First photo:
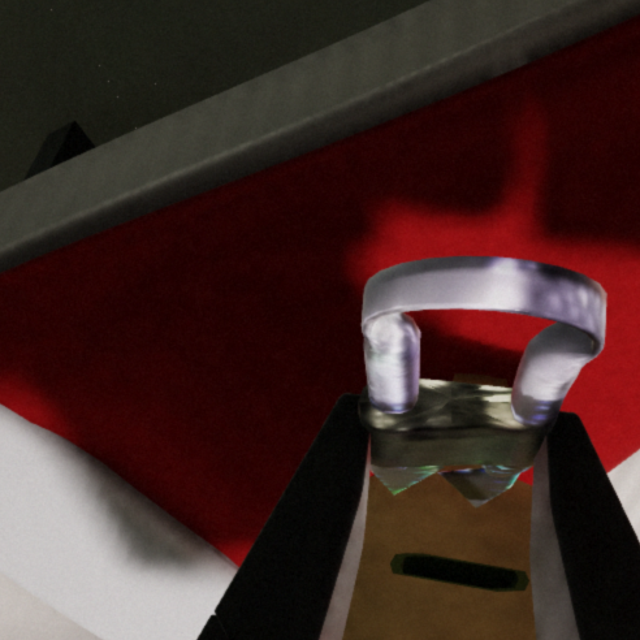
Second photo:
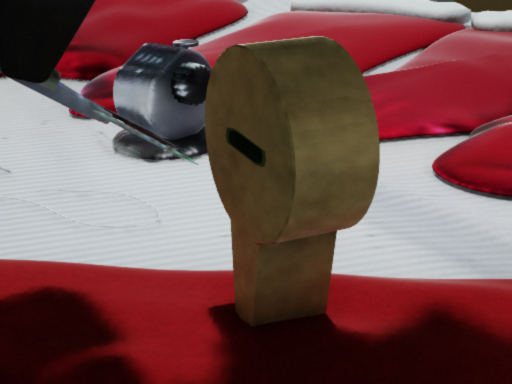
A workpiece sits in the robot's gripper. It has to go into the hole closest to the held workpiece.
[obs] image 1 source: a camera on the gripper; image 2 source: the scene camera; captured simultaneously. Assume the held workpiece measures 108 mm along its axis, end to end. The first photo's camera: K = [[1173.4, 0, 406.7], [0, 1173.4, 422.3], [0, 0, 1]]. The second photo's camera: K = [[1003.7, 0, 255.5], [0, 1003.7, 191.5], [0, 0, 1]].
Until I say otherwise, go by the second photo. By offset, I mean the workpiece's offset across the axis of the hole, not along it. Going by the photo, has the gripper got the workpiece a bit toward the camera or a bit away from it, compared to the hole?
A bit toward the camera, 7 mm.

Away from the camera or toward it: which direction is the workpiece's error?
Toward the camera.

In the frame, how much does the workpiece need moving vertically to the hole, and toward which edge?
1 mm, toward the top edge

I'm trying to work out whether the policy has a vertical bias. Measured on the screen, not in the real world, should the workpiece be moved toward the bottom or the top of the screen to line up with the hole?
Top

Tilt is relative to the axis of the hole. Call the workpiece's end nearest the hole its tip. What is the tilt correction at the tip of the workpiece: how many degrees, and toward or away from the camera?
16° toward the camera

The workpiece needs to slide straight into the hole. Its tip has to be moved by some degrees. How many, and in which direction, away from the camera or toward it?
16 degrees, toward the camera.

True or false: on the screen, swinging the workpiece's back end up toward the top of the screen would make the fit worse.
True

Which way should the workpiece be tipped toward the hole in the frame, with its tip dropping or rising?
rising
